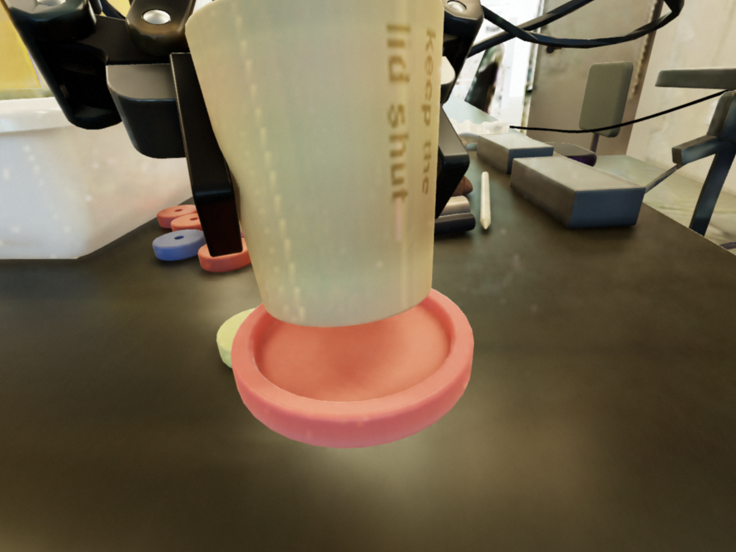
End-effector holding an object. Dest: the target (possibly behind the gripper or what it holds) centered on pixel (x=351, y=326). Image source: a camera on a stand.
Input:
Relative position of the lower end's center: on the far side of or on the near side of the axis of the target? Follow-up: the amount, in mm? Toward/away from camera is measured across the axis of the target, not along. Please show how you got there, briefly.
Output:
Lower end at (347, 290), target at (351, 326)
Gap along the axis ≈ 8.0 mm
Pushed straight in, it lands at (349, 320)
Its miss has a component of 6.1 px to the far side
Scale that way ≈ 2.42 px/mm
Offset = 6.1 / 2.42 = 2.5 mm
So: 2.5 mm to the far side

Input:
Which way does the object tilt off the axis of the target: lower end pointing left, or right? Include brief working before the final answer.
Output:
Lower end at (347, 290)
50 mm back along its center line: (318, 41)
If it were straight, that would be at (328, 33)
The difference has a component of 11.5 px left
At about 5.62 px/mm, that's 11.5 / 5.62 = 2.0 mm
Its upper end leans asin(2.0 / 50) = 2° that way, so its lower end points right
So: right

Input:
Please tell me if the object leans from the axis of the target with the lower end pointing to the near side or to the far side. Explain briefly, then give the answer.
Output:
If it were straight, the object would be seen about 61° from end-on
It's seen about 69° from end-on
Its upper end leans 69 - 61 = 8° to the far side, so its lower end points to the near side
So: near side
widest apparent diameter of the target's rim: 203 px
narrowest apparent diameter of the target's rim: 119 px
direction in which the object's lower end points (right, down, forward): [0.10, 0.95, 0.31]
